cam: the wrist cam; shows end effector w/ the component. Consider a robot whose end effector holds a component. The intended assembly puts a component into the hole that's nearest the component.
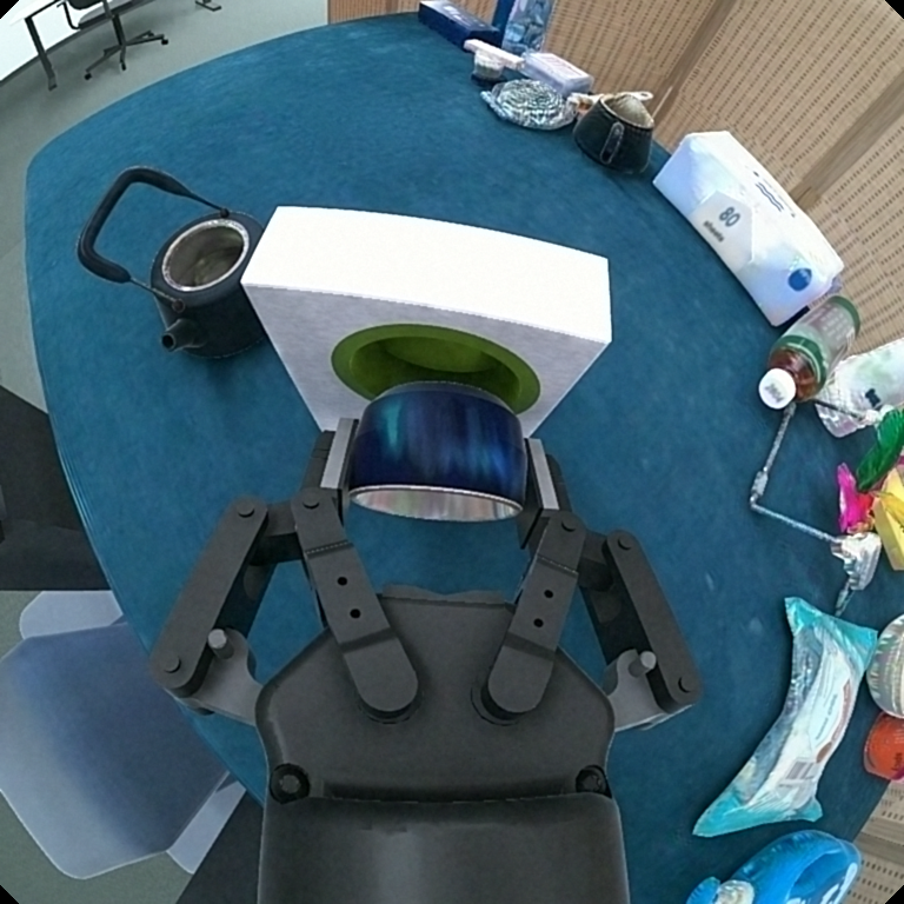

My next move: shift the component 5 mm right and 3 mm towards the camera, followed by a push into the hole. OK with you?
No. That move goes the wrong way. Tilt the component's rear end 4° left, pivoting on its leading end. Shift the component 5 mm left and 3 mm towards the camera. Then push it straight in.

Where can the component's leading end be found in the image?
(443, 409)

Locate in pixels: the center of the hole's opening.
(434, 383)

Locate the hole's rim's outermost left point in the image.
(349, 369)

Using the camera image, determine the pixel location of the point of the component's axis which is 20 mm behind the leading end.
(438, 461)

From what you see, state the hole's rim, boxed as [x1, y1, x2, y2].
[349, 336, 521, 416]

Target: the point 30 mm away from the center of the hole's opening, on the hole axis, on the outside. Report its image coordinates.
(420, 459)

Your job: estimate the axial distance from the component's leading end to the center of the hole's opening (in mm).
9

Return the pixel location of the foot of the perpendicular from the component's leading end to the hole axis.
(430, 404)

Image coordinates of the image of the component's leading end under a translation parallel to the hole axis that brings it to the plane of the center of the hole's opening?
(446, 388)

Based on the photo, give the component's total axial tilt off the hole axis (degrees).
4
